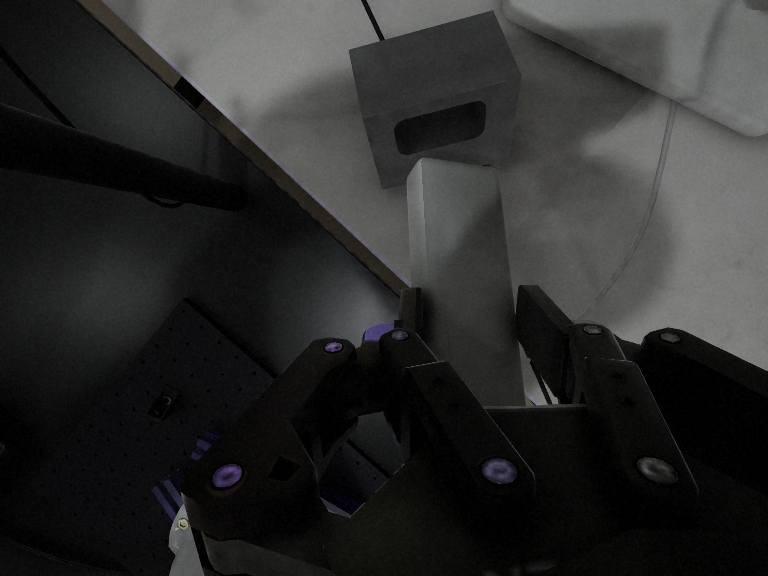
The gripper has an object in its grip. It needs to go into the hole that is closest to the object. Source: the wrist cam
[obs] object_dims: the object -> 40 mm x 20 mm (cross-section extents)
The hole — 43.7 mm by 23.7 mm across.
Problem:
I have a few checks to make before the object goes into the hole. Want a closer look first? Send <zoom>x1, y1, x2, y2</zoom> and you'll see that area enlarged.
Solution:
<zoom>260, 30, 650, 420</zoom>
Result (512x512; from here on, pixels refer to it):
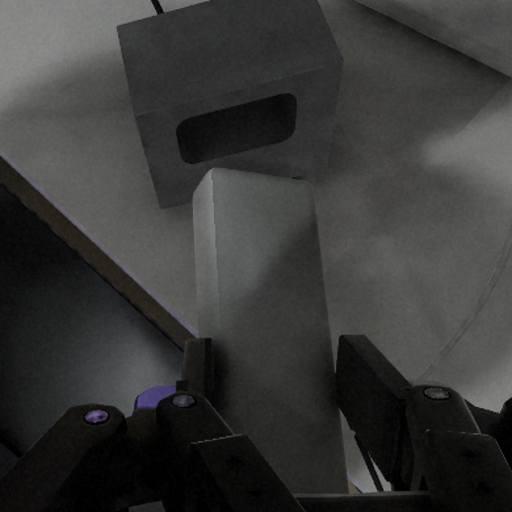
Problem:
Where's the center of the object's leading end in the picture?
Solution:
[252, 183]
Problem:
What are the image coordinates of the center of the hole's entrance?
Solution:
[236, 130]
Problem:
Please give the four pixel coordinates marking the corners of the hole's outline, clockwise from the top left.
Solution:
[173, 121], [297, 89], [294, 138], [182, 167]
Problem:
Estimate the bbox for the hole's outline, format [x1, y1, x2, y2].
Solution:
[173, 89, 297, 167]
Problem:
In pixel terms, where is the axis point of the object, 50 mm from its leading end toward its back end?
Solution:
[263, 321]
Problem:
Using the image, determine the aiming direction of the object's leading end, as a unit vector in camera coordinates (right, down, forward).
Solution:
[-0.03, -0.96, 0.28]
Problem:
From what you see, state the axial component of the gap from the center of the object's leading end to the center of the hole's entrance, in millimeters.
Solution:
25.1 mm
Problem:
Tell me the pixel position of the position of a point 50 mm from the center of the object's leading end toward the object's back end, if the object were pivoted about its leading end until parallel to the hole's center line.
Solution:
[290, 310]
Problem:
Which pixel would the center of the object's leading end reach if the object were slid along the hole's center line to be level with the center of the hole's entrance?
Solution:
[236, 130]
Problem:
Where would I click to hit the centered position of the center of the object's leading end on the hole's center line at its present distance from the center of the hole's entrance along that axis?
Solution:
[252, 184]
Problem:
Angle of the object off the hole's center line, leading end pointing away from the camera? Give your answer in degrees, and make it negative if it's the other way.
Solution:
-5
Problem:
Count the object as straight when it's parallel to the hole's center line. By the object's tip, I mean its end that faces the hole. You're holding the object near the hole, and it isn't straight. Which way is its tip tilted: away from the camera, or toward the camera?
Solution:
toward
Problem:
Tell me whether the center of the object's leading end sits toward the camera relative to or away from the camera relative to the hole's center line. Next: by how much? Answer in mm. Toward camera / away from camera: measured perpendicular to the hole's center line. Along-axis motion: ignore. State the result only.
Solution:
toward, 0.4 mm
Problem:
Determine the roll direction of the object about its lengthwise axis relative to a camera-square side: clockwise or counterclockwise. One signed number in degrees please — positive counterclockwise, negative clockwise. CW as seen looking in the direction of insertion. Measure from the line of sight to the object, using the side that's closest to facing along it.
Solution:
-28
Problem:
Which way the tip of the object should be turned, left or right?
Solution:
It should be turned to the left.
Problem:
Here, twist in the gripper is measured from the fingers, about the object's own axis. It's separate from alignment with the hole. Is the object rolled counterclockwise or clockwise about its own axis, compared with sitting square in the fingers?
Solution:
clockwise
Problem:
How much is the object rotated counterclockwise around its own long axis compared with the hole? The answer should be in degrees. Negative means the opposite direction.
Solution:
-25
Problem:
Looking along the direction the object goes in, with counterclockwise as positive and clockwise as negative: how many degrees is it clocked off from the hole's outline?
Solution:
-25°
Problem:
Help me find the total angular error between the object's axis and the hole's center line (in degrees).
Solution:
12°
